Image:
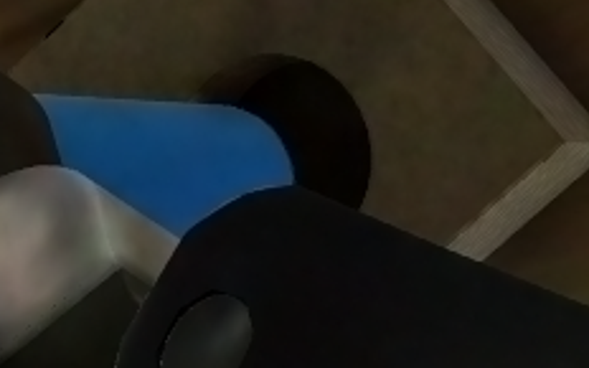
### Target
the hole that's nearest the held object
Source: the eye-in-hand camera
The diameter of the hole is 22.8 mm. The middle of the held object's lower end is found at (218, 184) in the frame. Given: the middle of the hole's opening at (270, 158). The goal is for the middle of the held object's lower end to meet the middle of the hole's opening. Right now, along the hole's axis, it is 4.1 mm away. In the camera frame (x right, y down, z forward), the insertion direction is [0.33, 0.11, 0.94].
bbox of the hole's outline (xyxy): [173, 54, 370, 264]
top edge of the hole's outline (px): (269, 53)
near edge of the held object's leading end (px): (295, 183)
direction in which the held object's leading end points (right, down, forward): [0.32, 0.09, 0.94]
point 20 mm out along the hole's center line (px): (204, 158)
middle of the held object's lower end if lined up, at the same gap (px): (258, 158)
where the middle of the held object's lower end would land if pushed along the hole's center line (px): (232, 184)
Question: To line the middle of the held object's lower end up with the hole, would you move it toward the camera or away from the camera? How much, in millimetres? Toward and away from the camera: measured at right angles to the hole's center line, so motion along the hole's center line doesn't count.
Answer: toward, 4.5 mm
